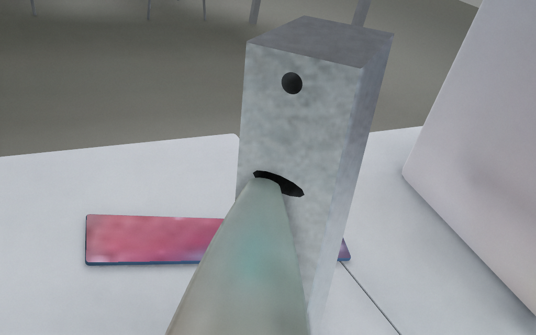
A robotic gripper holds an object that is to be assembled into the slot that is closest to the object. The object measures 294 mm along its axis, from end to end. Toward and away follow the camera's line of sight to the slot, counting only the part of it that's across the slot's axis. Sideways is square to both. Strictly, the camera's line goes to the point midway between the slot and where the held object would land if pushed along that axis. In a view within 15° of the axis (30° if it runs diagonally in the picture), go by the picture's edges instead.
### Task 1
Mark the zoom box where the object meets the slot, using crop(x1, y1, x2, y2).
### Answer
crop(80, 5, 410, 335)
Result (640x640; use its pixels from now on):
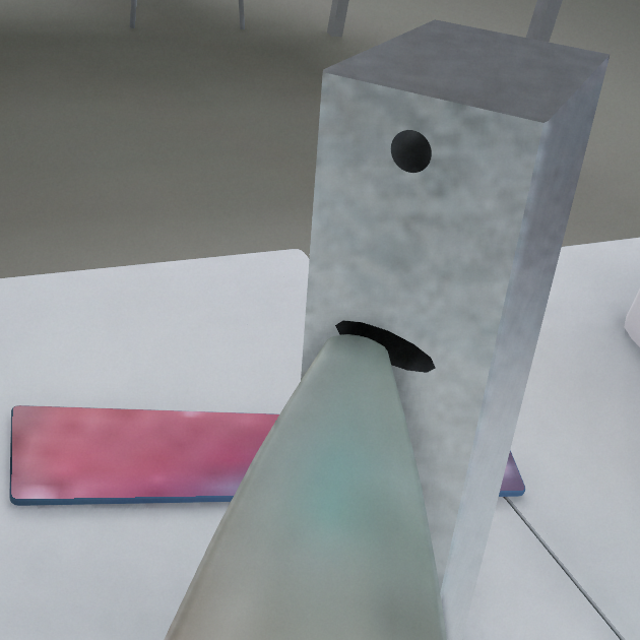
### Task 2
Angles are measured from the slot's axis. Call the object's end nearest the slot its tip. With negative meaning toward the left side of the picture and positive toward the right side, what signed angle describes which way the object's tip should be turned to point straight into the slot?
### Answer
+18°
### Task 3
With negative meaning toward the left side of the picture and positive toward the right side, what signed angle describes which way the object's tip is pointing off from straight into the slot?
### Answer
-18°
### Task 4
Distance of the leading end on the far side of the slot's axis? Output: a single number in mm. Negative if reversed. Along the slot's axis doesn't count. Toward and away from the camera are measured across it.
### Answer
-0.9
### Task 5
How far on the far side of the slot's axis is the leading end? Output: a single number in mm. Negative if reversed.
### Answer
-0.9
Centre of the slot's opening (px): (384, 346)
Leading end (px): (358, 340)
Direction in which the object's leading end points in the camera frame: [0.08, -0.51, 0.85]
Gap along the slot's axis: 3.6 mm
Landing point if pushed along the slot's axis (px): (370, 326)
